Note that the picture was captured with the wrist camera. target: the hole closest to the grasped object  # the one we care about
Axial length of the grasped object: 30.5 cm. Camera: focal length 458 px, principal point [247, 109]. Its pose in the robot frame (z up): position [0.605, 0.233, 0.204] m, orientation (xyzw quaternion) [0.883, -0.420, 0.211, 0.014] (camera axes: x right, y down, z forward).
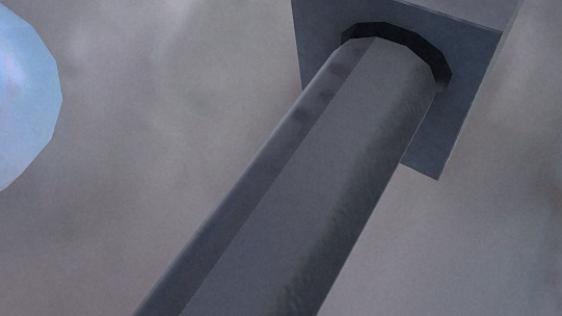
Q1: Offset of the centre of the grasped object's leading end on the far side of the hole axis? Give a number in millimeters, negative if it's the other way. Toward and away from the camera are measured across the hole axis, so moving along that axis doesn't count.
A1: 4
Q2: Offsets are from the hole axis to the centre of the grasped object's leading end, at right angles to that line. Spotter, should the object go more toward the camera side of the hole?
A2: Yes
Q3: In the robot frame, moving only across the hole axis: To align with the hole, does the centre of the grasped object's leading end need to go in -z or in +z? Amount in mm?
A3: +z, 3 mm
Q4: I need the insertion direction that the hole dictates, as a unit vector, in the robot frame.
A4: [1.00, 0.00, 0.00]
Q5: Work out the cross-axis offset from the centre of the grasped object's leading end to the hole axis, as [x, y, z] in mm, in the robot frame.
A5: [0.0, 1.4, 3.5]
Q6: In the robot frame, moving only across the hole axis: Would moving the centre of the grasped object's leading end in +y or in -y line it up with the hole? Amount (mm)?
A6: +y, 1 mm
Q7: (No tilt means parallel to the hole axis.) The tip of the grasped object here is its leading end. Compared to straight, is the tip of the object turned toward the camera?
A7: No
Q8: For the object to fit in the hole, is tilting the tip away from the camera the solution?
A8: No
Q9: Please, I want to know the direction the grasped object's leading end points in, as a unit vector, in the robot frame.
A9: [0.98, -0.09, -0.18]
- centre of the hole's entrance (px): [392, 60]
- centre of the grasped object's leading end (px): [380, 77]
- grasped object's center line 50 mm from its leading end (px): [314, 182]
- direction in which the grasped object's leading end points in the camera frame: [0.54, -0.65, 0.53]
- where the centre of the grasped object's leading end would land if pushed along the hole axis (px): [388, 65]
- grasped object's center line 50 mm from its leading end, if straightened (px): [307, 193]
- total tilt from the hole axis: 11.5°
